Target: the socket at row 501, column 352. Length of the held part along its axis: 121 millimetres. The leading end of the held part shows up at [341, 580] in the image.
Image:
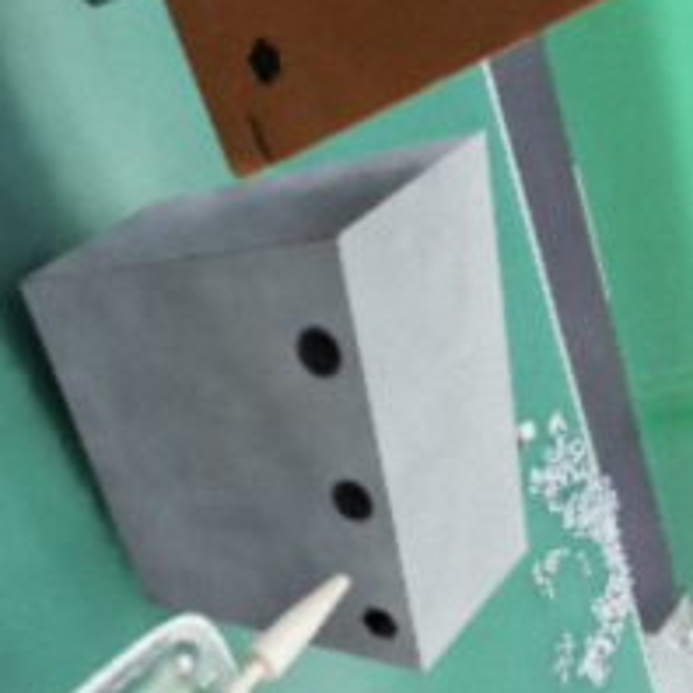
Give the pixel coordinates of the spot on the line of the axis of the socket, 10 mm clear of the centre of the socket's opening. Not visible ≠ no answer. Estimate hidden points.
[319, 533]
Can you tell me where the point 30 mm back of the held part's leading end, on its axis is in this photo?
[239, 686]
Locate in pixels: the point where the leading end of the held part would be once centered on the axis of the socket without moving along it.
[328, 524]
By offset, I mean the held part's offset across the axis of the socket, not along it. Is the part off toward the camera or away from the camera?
away from the camera
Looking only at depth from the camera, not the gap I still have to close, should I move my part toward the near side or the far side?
Toward the near side.
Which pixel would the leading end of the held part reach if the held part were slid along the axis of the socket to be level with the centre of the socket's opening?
[364, 557]
